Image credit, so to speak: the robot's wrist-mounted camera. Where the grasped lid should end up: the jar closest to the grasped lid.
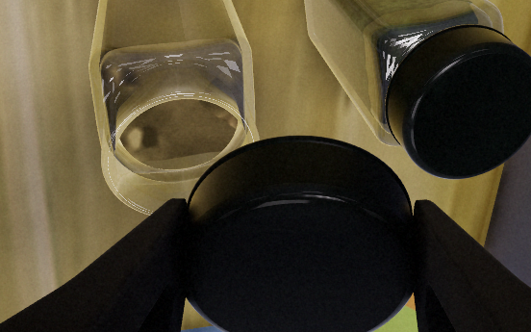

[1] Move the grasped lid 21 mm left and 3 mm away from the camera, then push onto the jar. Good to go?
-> Not yet. Swing the grasped lid's rear end 15° right and 4° toward the camera, pivoting on its leading end. Then make that move, and slide it straight on.
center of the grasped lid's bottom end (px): (299, 221)
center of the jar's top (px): (183, 158)
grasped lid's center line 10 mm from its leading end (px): (299, 264)
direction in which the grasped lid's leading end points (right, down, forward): [-0.02, -0.51, 0.86]
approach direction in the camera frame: [-0.26, -0.41, 0.87]
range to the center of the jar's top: 14.6 cm
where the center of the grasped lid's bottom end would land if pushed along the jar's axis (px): (265, 127)
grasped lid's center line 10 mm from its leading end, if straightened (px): (313, 259)
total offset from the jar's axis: 21 mm
